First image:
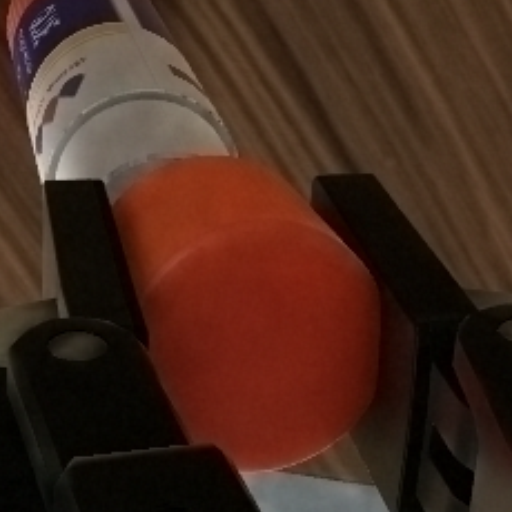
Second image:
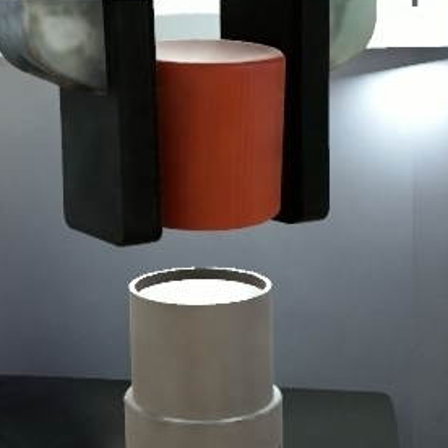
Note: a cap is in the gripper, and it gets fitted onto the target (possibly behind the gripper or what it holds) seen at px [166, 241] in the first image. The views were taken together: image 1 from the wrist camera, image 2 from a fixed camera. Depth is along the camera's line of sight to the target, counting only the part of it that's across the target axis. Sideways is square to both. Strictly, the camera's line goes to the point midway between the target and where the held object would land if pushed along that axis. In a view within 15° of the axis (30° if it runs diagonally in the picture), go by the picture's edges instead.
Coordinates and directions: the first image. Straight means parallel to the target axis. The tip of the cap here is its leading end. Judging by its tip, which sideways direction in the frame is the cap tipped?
Left

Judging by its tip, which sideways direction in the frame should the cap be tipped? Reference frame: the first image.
Right

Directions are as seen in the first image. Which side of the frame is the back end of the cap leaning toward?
Right

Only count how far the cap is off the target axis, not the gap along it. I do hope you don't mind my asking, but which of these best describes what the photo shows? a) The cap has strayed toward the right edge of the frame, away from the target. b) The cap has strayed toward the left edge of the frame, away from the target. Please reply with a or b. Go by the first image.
a

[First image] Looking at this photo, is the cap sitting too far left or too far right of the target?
It's sitting too far right.

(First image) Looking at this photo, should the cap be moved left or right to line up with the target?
It should be moved left.

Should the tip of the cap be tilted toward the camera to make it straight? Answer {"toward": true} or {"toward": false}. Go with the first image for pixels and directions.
{"toward": true}

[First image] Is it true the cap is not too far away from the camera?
Yes
